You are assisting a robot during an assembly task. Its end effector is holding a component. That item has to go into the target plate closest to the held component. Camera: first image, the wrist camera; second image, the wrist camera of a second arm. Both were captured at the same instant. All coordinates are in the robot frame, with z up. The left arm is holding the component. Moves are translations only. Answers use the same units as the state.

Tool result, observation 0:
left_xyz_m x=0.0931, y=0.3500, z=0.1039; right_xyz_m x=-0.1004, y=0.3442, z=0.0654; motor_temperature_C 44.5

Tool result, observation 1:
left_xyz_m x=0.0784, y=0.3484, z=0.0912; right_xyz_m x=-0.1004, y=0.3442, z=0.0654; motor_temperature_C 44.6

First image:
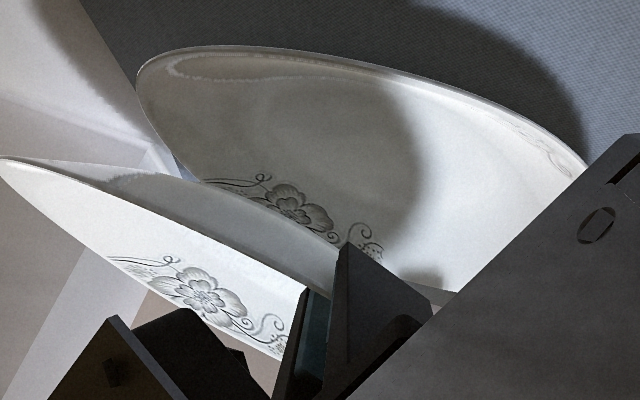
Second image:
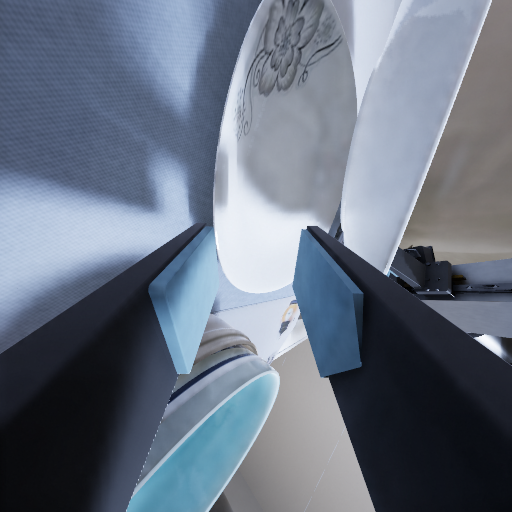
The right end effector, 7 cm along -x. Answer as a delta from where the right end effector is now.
x=-0.0700, y=0.0000, z=0.0000
